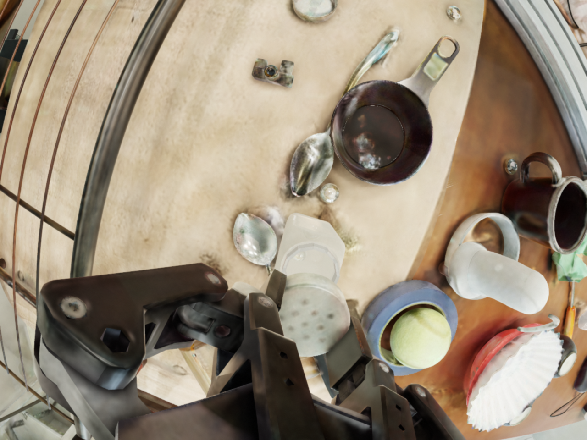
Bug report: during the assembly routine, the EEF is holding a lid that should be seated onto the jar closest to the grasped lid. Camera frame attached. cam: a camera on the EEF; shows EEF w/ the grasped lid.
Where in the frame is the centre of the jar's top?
(310, 274)
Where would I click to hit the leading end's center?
(305, 308)
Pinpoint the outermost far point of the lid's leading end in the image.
(309, 341)
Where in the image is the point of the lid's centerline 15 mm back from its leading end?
(306, 322)
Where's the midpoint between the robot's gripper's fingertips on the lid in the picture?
(306, 309)
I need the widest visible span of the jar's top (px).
58 px
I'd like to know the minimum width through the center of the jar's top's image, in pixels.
53 px
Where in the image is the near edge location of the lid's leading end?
(301, 270)
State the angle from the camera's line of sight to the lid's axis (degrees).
27°
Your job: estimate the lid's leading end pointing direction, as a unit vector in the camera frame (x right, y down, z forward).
[0.03, -0.17, 0.98]
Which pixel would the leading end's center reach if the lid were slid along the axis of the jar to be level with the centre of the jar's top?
(304, 284)
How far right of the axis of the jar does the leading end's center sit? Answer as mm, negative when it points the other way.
-4.6
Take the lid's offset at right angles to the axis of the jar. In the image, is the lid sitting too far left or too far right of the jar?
Left
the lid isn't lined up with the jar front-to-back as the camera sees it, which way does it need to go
forward, toward the camera
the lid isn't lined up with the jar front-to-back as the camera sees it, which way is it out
back, away from the camera
